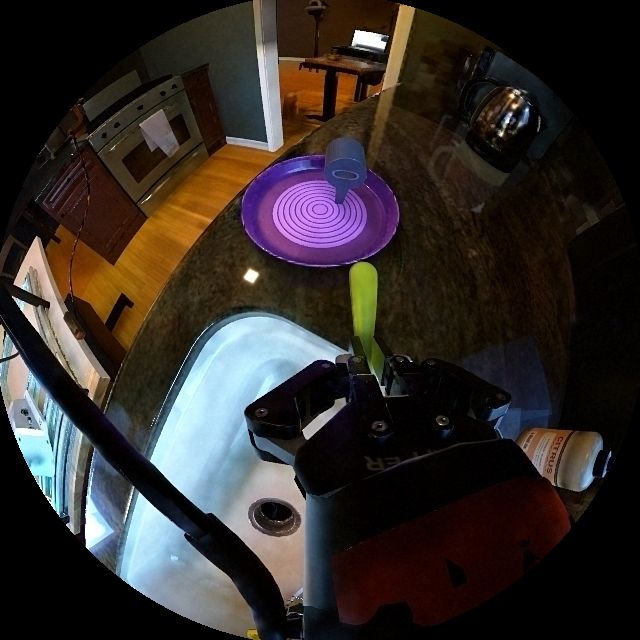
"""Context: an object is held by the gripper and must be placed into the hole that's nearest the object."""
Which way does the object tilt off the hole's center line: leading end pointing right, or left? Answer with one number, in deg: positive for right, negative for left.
-1
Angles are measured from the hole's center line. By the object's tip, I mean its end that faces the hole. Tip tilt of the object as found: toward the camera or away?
As found, the tip is tilted 14° toward the camera.
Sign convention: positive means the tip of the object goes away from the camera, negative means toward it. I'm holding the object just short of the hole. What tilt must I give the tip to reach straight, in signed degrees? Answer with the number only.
14
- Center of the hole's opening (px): (345, 174)
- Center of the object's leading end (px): (363, 261)
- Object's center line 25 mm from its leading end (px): (363, 292)
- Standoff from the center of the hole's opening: 113 mm
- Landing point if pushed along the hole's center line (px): (358, 174)
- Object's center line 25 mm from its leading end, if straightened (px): (363, 290)
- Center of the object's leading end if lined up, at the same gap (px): (346, 261)
